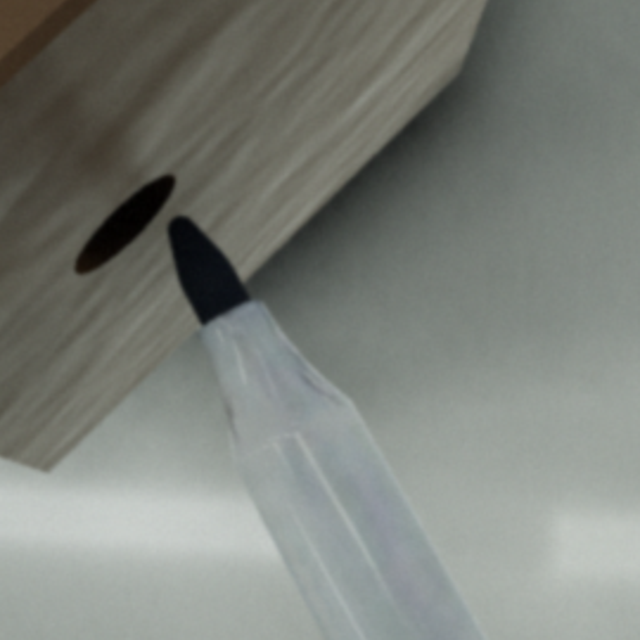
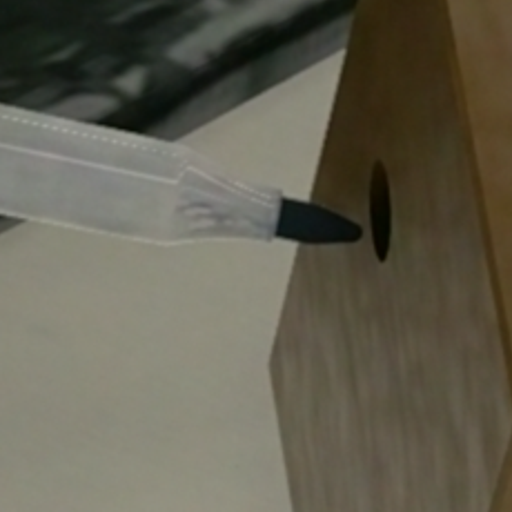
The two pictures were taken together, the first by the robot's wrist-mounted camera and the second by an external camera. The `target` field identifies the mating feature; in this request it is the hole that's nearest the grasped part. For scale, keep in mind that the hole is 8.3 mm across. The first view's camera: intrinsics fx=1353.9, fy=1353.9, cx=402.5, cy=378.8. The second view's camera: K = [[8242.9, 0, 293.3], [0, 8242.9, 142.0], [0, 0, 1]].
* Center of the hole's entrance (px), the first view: [125, 225]
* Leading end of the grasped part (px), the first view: [174, 217]
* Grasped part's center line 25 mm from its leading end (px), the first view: [374, 582]
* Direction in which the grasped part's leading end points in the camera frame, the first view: [-0.48, -0.87, 0.07]
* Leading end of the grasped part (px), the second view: [362, 234]
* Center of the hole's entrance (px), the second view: [380, 210]
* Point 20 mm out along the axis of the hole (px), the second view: [131, 220]
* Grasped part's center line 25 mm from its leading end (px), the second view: [52, 170]
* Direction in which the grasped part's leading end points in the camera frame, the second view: [0.98, 0.20, 0.02]
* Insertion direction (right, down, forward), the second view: [0.98, -0.04, 0.19]
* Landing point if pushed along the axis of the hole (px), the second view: [385, 233]
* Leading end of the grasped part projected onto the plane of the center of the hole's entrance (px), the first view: [153, 197]
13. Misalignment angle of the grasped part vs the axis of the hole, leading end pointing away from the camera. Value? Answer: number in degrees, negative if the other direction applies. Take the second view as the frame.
-10
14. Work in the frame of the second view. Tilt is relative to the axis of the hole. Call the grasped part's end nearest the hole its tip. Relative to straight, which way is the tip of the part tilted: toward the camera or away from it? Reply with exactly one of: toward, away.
toward
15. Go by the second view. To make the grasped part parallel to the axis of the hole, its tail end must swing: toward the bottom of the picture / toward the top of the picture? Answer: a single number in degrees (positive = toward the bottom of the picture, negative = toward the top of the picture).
14
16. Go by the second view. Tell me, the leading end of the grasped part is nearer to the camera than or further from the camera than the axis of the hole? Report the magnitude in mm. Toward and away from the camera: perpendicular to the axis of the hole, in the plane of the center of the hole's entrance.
Nearer, 1.5 mm
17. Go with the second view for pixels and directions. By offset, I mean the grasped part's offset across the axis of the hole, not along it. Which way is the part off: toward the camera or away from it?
Toward the camera, 1.5 mm.
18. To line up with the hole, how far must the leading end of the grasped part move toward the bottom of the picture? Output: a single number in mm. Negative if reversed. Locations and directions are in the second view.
-1.8
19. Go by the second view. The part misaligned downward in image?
Yes
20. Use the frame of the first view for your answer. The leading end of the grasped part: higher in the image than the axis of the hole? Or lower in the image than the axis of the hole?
Higher
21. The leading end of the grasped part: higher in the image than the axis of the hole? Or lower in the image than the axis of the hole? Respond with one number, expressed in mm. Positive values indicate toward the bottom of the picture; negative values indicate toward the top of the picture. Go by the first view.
-2.4
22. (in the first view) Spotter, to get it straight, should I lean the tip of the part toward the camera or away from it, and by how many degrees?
Toward the camera, 2°
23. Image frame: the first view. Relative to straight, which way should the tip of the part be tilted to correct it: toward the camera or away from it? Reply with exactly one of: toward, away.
toward
